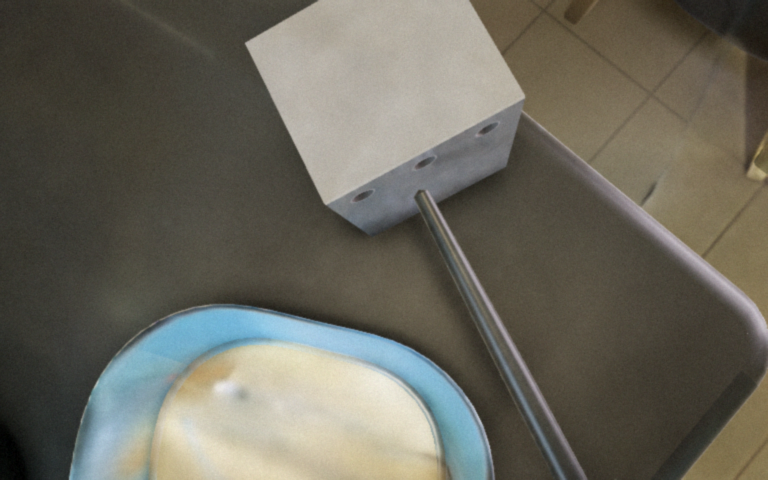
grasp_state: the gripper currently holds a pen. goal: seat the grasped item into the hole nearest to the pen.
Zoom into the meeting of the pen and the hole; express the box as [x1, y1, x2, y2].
[320, 140, 490, 310]
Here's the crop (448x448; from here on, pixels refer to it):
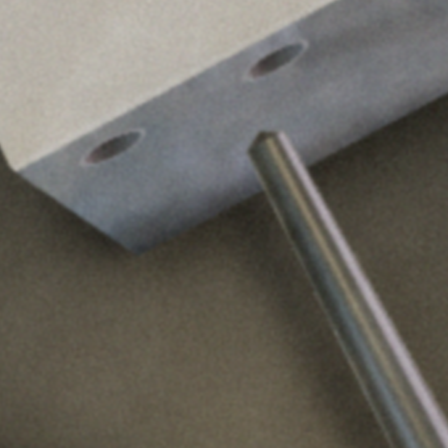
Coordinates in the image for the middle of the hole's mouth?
(275, 61)
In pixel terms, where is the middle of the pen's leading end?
(259, 131)
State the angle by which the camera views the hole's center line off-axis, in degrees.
75.0 degrees
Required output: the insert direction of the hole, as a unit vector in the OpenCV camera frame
[-0.45, -0.88, 0.17]
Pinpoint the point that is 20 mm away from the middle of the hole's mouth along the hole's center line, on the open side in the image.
(381, 259)
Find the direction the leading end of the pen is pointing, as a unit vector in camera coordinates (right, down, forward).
[-0.47, -0.88, -0.02]
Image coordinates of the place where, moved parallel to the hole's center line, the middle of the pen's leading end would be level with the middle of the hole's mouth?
(230, 75)
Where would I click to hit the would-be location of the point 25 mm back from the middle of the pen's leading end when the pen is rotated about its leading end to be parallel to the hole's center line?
(396, 389)
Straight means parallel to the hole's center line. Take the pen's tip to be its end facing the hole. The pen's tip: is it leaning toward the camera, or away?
toward
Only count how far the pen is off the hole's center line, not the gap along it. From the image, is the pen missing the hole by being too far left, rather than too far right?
Yes
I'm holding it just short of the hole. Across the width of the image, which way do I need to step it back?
To the right.
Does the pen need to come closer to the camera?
No.
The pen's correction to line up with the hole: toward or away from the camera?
Away
